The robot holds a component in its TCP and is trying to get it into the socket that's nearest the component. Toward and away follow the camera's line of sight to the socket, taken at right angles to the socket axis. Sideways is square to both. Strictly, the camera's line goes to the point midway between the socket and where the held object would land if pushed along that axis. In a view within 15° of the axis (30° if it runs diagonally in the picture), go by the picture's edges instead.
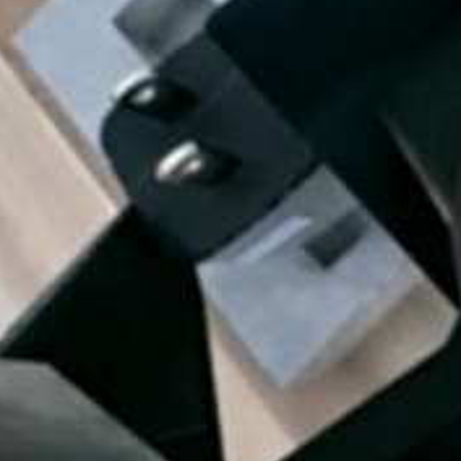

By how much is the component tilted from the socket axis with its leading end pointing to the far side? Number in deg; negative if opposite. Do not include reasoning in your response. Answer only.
2.6

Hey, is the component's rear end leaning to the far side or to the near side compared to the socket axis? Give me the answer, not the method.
near side

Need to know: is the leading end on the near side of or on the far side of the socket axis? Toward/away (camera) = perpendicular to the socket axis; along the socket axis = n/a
far side

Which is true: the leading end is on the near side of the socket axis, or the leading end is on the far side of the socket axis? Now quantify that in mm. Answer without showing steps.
2.2 mm to the far side

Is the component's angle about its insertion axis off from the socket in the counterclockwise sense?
No.
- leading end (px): [286, 166]
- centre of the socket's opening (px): [317, 176]
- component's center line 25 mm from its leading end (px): [237, 150]
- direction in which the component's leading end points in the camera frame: [0.33, 0.18, 0.93]
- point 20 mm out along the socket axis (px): [284, 161]
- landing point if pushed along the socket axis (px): [307, 175]
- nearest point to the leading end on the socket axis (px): [296, 167]
